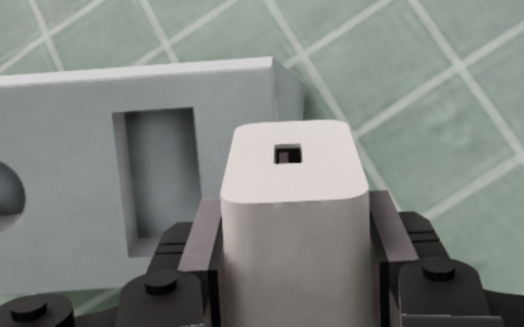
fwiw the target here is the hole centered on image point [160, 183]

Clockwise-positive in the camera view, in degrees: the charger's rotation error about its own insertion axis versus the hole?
1.6°
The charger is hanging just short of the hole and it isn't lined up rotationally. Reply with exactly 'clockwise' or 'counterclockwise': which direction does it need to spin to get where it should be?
counterclockwise
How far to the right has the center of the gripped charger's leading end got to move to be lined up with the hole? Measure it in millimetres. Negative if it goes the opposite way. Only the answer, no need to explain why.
-38.6
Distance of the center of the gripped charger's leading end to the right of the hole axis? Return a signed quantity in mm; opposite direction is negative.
38.6
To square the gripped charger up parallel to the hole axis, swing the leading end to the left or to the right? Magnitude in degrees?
right, 0.8°
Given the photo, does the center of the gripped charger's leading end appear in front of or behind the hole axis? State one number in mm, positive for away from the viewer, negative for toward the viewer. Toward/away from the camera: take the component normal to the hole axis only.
-23.5
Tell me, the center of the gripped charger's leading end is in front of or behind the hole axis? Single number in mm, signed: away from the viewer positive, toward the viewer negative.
-23.5
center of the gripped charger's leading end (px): (295, 220)
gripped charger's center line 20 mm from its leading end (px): (297, 258)
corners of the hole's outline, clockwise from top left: (111, 112), (192, 106), (207, 252), (128, 258)
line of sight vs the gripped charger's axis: 22.9°
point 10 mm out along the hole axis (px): (154, 194)
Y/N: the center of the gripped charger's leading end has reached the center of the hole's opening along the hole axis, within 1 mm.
no
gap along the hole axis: 61.5 mm
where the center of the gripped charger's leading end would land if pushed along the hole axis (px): (293, 147)
